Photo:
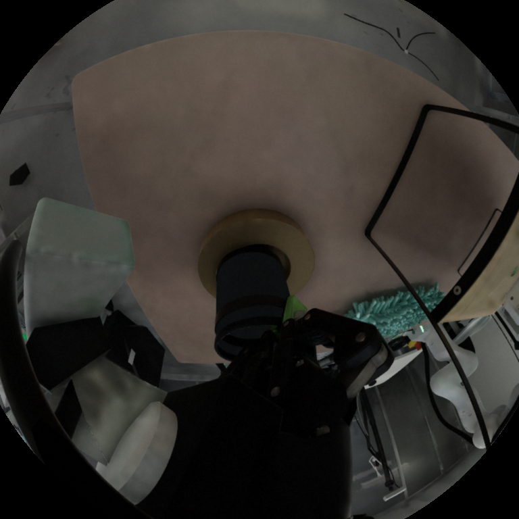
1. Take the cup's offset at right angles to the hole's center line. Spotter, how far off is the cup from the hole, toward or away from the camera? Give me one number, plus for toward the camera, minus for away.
+3.7 mm
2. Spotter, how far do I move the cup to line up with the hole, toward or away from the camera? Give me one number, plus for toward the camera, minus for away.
-3.7 mm
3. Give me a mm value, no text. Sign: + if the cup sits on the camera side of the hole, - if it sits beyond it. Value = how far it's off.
3.7
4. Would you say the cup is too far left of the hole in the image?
Yes
